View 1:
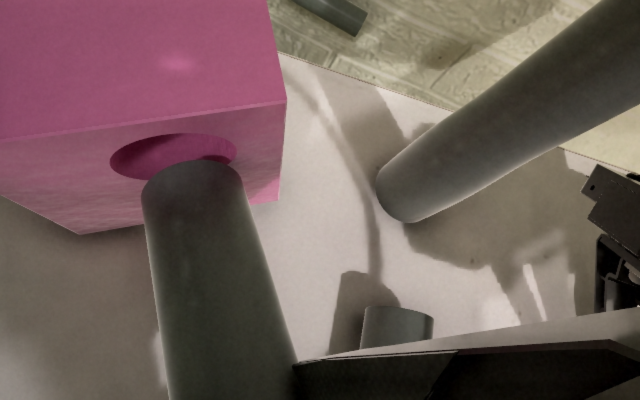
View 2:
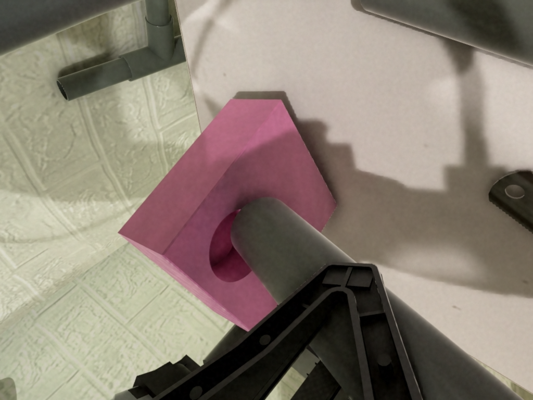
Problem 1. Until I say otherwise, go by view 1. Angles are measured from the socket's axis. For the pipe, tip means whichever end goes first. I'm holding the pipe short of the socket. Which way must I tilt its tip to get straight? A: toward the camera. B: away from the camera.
A
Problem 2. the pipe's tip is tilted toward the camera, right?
no
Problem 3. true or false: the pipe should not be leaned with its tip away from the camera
true
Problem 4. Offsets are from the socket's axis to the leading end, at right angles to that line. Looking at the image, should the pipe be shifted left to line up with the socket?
Yes
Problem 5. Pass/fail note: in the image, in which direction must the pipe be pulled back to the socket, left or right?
Left
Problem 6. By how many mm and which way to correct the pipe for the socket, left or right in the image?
3.1 mm left
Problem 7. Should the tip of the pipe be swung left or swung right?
It should be swung right.
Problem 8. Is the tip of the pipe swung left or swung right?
It's swung left.
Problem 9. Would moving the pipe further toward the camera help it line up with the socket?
Yes
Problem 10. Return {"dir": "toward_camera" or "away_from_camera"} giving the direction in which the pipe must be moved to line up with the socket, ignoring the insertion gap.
{"dir": "toward_camera"}
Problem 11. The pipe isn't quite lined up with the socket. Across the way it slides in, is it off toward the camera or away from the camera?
away
